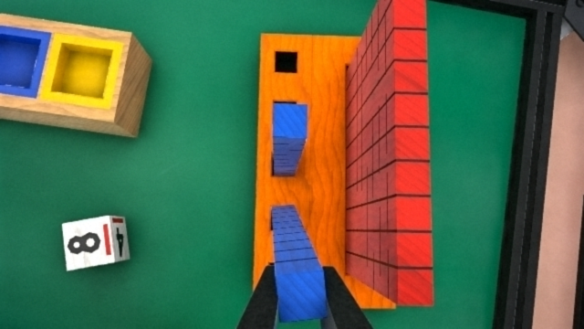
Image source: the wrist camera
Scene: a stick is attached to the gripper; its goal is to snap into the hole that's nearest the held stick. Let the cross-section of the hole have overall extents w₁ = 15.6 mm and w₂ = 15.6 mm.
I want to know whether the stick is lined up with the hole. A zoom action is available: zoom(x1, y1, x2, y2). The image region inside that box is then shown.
zoom(230, 160, 330, 260)
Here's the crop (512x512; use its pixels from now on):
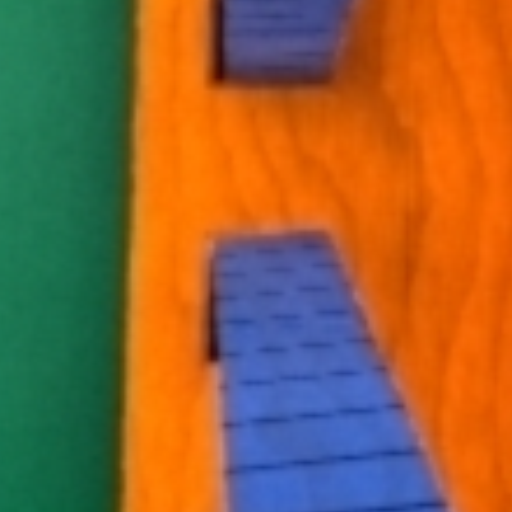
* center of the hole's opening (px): (268, 302)
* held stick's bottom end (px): (274, 292)
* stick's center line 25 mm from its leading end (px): (283, 330)
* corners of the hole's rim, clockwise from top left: (206, 236), (333, 238), (331, 368), (203, 365)
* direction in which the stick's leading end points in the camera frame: [-0.06, -0.04, 1.00]
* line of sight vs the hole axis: 2 deg
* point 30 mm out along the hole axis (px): (272, 295)
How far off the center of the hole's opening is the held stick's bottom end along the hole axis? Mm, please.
Hard to tell when looking along the axis: probably 14 to 44 mm. A side view would settle it.
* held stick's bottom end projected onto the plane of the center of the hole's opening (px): (272, 297)
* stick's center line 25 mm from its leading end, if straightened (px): (278, 285)
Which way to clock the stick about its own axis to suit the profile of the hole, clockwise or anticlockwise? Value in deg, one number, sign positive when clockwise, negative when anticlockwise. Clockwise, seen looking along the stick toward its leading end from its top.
+7
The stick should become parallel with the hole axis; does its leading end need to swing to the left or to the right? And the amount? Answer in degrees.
1 deg right
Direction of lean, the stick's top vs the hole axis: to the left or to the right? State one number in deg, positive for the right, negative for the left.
+1
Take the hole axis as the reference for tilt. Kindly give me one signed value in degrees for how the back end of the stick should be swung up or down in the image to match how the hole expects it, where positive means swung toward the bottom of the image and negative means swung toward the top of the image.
-11°
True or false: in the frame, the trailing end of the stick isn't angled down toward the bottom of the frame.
False
